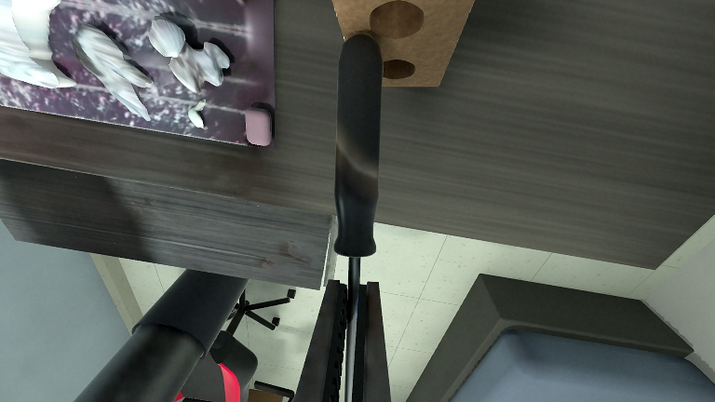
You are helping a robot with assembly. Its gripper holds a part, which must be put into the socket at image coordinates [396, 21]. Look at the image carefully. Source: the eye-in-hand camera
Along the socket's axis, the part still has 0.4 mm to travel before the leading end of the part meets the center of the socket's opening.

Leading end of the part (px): (361, 37)
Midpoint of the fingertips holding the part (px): (352, 303)
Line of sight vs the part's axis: 59°
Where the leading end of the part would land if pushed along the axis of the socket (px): (361, 36)
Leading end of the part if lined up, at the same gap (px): (396, 22)
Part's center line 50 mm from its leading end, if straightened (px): (353, 161)

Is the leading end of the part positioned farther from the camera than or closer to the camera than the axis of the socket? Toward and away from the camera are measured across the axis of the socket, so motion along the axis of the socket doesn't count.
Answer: Farther

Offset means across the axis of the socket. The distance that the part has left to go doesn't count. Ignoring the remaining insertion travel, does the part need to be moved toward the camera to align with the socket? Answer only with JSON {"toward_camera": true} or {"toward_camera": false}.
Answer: {"toward_camera": true}

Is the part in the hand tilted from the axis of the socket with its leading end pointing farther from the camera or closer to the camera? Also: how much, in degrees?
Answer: 0°

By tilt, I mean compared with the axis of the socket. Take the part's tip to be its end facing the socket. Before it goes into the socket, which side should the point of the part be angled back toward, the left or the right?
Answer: It should be angled back toward the right.

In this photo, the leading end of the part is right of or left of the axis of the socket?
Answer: Left

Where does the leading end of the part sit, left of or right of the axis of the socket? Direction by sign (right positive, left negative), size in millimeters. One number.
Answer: -12.9
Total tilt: 2°
